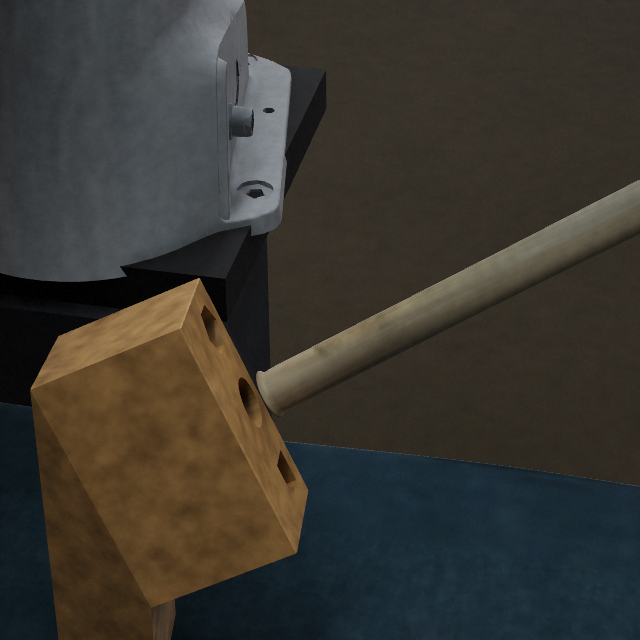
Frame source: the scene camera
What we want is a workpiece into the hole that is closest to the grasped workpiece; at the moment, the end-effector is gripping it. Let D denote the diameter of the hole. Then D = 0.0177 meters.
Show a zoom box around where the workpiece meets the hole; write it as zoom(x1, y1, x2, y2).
zoom(230, 250, 490, 510)
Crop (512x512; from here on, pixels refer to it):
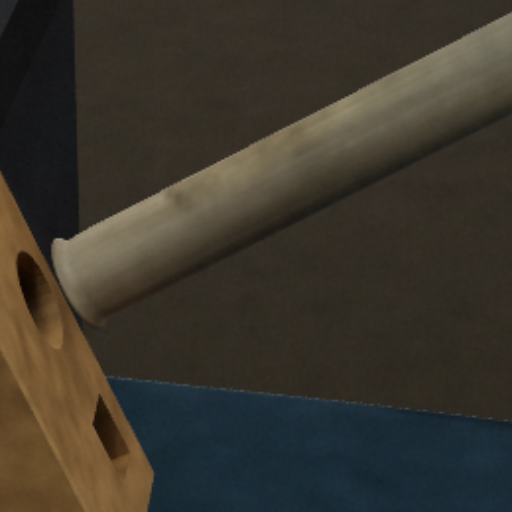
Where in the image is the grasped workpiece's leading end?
(78, 283)
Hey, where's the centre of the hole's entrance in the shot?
(40, 299)
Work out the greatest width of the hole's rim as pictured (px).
104
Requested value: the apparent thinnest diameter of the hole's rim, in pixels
28
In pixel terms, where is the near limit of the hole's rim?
(26, 305)
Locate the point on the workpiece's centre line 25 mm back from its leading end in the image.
(205, 220)
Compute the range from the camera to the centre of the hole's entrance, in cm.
64.8 cm
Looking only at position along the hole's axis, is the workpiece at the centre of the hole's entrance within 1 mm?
No
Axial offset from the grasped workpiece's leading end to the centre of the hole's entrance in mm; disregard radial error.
7.1 mm
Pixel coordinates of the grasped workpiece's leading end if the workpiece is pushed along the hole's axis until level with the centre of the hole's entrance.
(40, 298)
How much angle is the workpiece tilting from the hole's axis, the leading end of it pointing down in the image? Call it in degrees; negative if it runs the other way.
5
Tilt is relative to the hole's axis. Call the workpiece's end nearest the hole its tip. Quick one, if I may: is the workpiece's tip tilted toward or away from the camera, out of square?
Away
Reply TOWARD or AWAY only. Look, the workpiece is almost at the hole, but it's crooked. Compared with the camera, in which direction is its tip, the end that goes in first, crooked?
AWAY
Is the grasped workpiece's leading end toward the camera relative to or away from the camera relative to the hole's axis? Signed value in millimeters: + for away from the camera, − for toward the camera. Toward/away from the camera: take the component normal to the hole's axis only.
0.6
